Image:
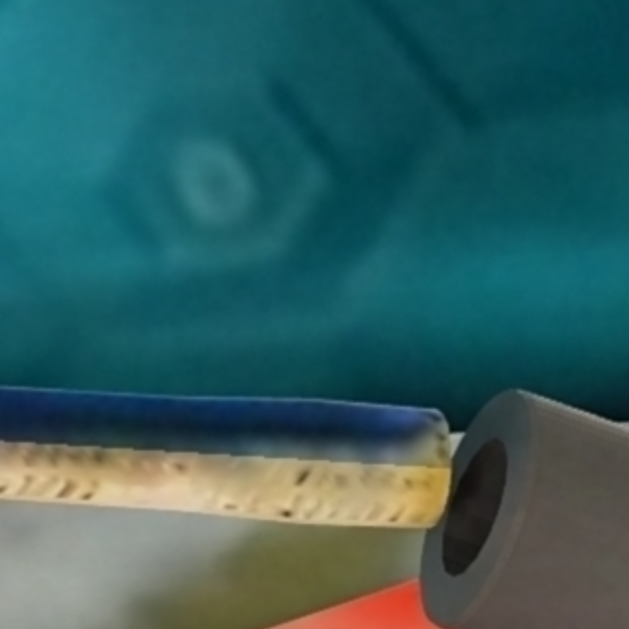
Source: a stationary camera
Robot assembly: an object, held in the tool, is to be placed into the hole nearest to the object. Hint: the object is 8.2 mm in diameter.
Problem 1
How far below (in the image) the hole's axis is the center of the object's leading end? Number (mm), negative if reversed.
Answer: -1.5

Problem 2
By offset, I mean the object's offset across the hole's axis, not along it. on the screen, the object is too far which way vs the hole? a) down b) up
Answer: b

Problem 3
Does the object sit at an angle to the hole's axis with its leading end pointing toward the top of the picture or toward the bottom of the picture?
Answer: up

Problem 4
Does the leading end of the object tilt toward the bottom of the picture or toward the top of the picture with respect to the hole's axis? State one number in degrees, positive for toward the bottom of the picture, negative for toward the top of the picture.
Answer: -15

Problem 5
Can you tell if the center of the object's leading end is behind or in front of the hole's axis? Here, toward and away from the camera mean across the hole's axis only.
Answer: in front

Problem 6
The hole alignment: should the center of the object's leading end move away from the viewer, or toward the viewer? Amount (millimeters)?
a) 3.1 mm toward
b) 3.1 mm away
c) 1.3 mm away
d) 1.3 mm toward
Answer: c
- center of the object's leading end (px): [433, 468]
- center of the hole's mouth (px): [474, 507]
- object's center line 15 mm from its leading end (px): [219, 455]
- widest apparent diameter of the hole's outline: 145 px
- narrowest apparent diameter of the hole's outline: 47 px
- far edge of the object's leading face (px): [415, 462]
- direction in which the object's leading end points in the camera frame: [0.97, 0.06, 0.25]
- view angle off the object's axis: 72°
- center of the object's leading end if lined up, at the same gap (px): [419, 488]
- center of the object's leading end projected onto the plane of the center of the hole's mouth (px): [487, 487]
